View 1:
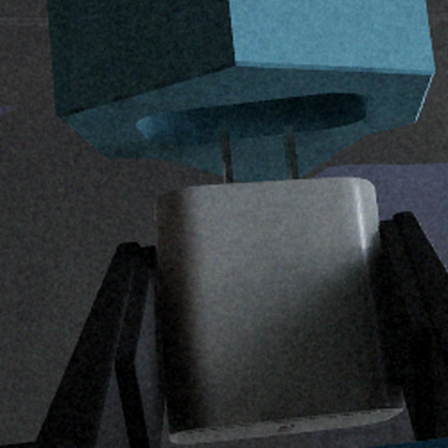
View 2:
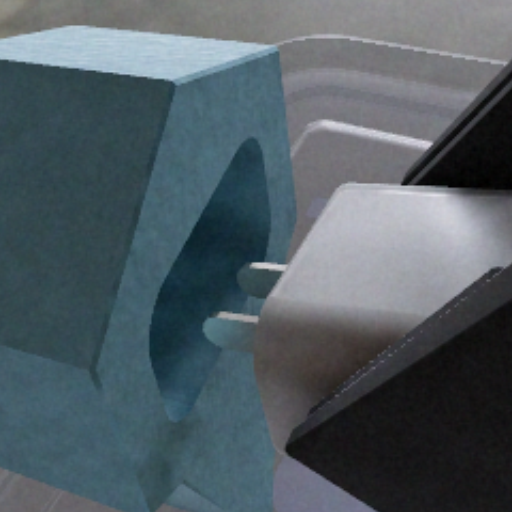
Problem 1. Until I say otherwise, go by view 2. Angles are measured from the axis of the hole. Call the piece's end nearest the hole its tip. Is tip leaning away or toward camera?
away
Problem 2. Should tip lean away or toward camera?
toward
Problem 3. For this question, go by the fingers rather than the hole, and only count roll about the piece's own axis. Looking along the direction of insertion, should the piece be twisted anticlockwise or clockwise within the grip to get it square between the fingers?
anticlockwise
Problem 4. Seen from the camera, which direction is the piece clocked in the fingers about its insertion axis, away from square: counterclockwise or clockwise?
clockwise
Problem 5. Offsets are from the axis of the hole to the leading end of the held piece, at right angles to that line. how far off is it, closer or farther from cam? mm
farther, 4.3 mm
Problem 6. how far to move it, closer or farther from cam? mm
closer, 4.3 mm
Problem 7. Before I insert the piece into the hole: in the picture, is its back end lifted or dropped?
Lifted
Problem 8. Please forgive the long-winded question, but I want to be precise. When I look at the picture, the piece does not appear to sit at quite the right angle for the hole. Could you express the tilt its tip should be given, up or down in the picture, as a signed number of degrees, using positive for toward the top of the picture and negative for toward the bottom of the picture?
+5°
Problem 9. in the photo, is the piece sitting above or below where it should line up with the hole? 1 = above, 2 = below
2
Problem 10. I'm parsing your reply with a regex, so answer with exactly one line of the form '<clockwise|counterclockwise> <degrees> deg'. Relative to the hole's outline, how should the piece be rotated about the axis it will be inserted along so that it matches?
counterclockwise 10 deg
